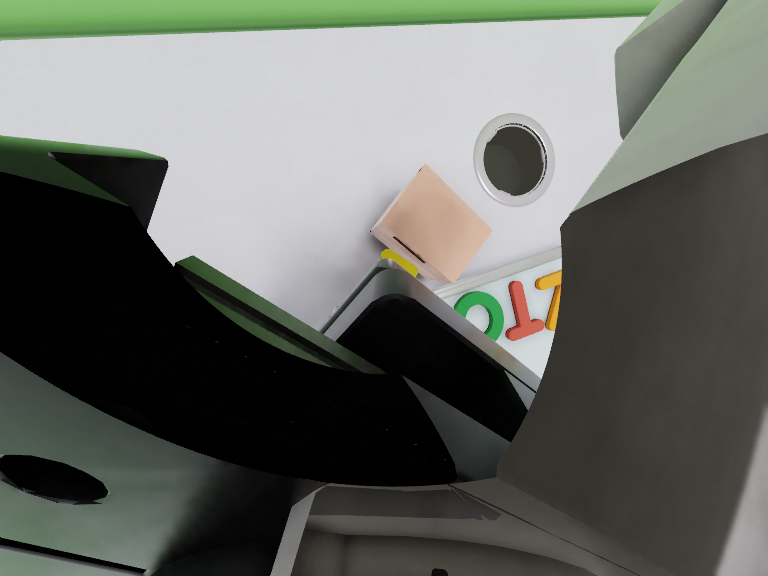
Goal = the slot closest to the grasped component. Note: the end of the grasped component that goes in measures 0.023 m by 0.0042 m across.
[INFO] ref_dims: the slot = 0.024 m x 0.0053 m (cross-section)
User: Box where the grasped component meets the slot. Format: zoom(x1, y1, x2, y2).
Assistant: zoom(360, 220, 460, 320)
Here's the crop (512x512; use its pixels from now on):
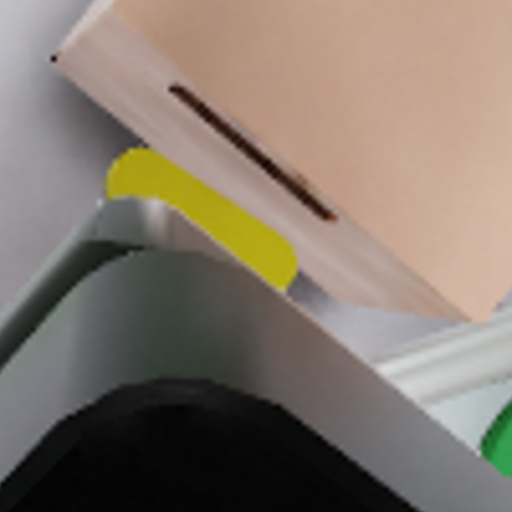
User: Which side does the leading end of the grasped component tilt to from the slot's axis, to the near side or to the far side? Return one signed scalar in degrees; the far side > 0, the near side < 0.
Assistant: 11
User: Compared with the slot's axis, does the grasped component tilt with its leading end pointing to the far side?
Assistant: yes
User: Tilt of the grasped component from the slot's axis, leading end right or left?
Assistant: left
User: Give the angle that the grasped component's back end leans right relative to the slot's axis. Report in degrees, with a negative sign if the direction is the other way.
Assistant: 4
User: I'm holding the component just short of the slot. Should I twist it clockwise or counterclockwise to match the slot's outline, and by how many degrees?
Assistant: Clockwise, 7 degrees.
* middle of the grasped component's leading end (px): [220, 197]
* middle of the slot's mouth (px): [255, 155]
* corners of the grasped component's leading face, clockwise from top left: [145, 134], [306, 248], [292, 256], [135, 146]
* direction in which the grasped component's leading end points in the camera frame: [0.52, -0.82, 0.23]
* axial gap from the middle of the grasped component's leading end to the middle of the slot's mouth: 6.5 mm
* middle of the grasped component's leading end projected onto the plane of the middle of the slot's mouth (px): [255, 150]
